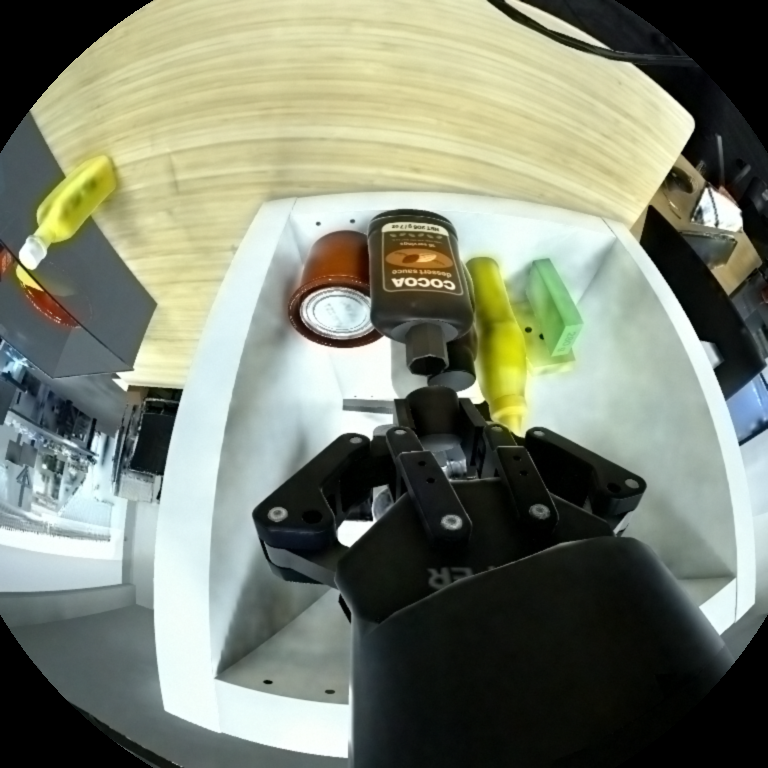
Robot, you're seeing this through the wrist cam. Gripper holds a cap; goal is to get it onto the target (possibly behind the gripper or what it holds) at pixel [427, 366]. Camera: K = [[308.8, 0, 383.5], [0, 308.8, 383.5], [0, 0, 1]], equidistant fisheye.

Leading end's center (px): (431, 399)
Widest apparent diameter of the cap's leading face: 54 px
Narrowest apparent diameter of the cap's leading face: 26 px
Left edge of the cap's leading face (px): (403, 401)
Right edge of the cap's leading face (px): (458, 396)
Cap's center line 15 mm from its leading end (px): (433, 423)
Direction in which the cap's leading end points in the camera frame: [-0.02, -0.85, 0.52]
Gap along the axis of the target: 21.4 mm
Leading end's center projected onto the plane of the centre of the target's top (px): (428, 366)
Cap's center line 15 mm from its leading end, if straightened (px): (432, 424)
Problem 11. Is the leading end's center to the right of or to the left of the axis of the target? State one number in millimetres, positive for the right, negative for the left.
0.1
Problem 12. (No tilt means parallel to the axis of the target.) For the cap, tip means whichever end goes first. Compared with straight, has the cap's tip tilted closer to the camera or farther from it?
Farther from the camera.
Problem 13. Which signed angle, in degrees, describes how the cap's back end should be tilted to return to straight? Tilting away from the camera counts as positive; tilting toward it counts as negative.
+3°
